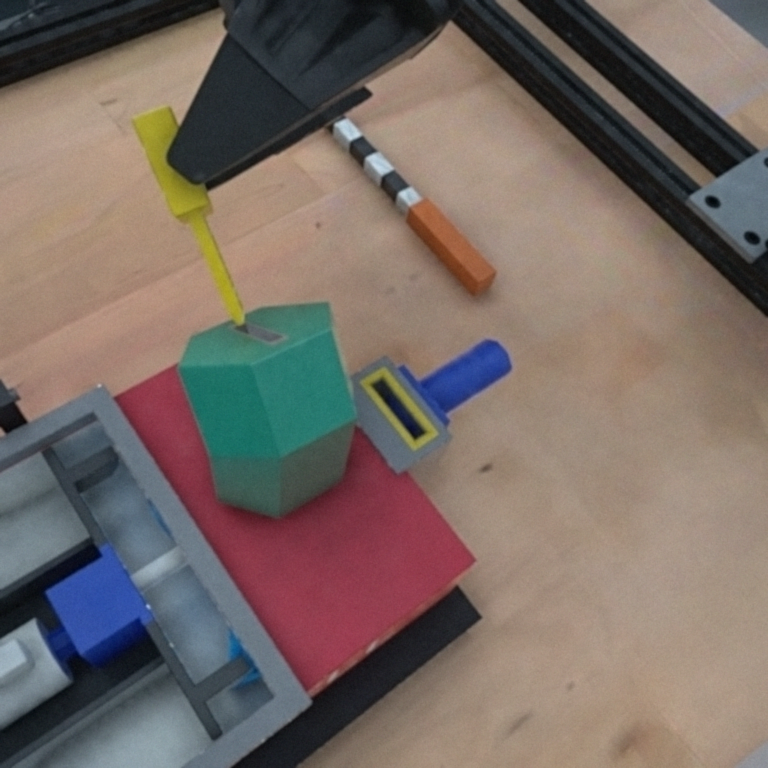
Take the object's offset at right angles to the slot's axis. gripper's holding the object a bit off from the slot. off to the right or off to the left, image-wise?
to the left

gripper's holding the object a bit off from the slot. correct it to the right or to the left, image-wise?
to the right

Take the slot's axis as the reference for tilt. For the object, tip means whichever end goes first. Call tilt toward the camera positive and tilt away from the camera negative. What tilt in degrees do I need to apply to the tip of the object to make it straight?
-13°

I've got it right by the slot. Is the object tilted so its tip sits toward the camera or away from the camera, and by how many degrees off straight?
Tip toward the camera, 13°

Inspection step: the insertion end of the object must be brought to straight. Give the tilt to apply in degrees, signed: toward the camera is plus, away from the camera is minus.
-13°

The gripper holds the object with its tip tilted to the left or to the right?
The tip is tilted to the right.
